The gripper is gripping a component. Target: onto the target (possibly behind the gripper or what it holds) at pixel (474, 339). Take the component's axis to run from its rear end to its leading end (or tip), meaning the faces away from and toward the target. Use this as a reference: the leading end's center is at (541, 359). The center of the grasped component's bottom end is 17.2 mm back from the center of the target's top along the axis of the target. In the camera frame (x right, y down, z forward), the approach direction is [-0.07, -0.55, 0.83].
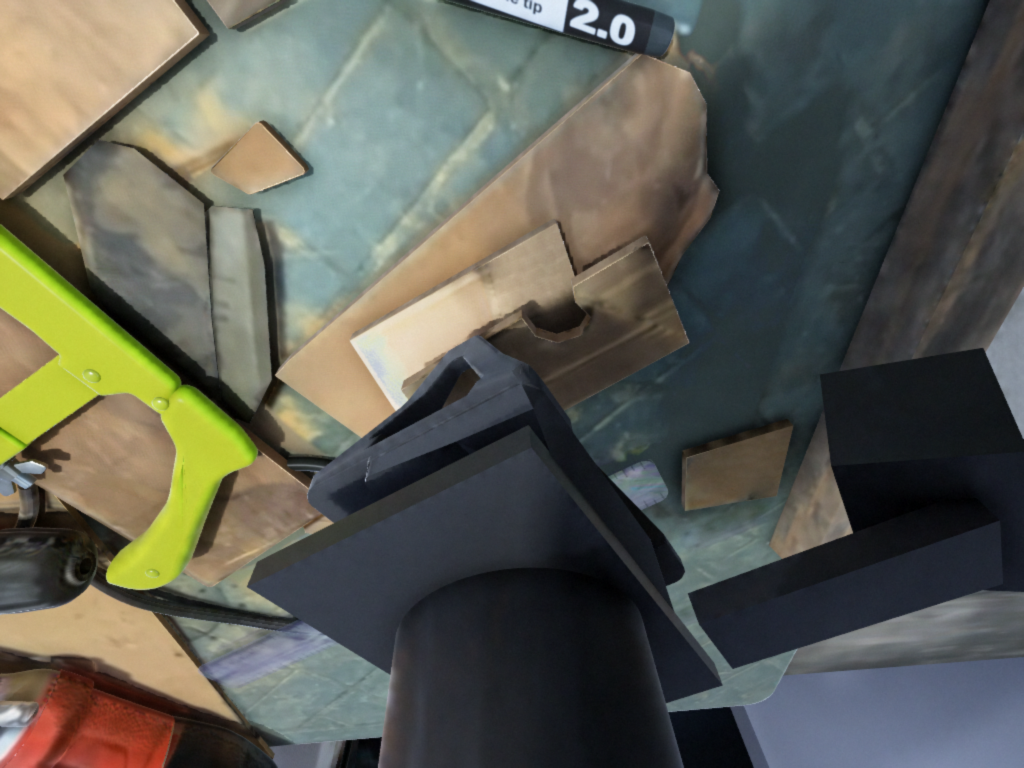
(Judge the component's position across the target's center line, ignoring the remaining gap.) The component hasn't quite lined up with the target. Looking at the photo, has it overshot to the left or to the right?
It has overshot to the right.
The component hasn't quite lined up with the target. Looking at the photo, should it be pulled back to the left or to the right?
It should be pulled back to the left.
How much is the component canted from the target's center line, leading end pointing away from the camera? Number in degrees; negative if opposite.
0
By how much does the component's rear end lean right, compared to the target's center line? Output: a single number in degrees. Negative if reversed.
1
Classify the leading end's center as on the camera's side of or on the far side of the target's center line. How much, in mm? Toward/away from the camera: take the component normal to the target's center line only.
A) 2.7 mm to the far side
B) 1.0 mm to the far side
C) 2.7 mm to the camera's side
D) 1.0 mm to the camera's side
A
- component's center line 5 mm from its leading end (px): (543, 365)
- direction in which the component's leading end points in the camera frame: [-0.09, -0.55, 0.83]
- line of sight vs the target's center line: 29°
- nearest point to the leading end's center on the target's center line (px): (475, 360)
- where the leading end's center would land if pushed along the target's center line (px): (536, 338)
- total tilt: 1°
